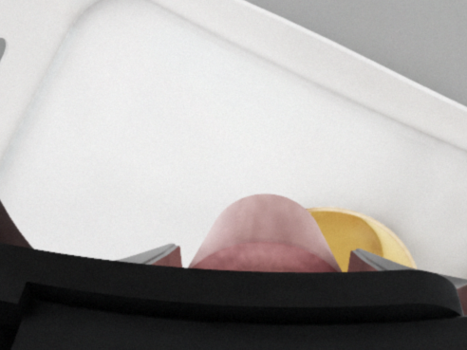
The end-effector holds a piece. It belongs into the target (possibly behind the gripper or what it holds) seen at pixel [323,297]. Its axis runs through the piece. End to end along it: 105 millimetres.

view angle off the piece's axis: 11 degrees
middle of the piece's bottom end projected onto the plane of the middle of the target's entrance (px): [267, 244]
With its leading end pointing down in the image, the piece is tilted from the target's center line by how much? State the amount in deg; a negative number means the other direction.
0
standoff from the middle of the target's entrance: 7 mm
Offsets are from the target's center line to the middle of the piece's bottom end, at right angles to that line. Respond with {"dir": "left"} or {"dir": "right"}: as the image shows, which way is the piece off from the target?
{"dir": "left"}
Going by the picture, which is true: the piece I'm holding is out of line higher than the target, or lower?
higher
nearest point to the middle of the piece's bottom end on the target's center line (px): [323, 302]
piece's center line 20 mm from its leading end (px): [265, 258]
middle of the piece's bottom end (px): [265, 247]
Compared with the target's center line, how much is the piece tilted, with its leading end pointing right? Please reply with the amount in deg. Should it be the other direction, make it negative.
-7
